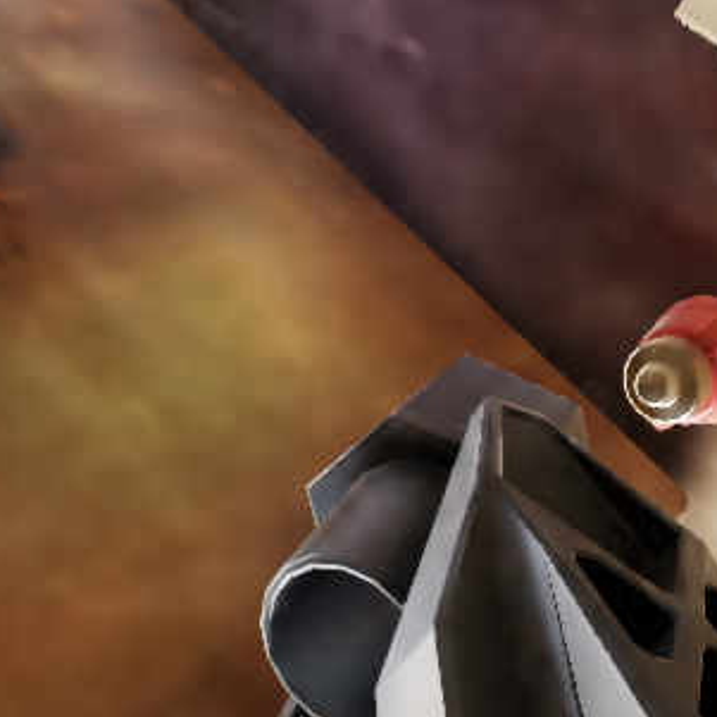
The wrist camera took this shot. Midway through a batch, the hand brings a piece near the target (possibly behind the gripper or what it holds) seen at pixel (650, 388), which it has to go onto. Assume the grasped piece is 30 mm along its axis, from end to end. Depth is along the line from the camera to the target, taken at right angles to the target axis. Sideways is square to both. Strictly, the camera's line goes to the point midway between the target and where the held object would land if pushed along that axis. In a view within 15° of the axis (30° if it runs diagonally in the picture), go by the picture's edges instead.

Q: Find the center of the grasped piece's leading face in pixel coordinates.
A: (492, 469)

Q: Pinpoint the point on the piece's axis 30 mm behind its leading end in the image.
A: (343, 649)

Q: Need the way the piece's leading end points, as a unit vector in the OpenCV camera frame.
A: [0.37, -0.19, 0.91]

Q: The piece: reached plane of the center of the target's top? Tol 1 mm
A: no

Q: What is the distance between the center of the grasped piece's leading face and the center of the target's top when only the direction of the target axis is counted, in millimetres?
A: 32 mm

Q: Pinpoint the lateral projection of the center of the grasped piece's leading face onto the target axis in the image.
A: (521, 452)

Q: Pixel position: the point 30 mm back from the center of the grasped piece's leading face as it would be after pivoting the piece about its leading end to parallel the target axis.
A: (278, 577)

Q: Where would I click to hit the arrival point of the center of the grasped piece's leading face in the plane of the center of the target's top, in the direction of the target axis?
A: (626, 402)

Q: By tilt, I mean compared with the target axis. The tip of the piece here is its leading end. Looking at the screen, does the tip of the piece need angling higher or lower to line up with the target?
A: Lower

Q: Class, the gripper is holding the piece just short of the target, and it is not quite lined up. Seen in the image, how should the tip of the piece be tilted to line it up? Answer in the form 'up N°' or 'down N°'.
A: down 13°

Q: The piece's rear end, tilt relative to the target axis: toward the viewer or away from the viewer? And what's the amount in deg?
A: toward, 5 degrees

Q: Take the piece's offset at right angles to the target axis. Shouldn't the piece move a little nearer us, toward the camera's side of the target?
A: Yes
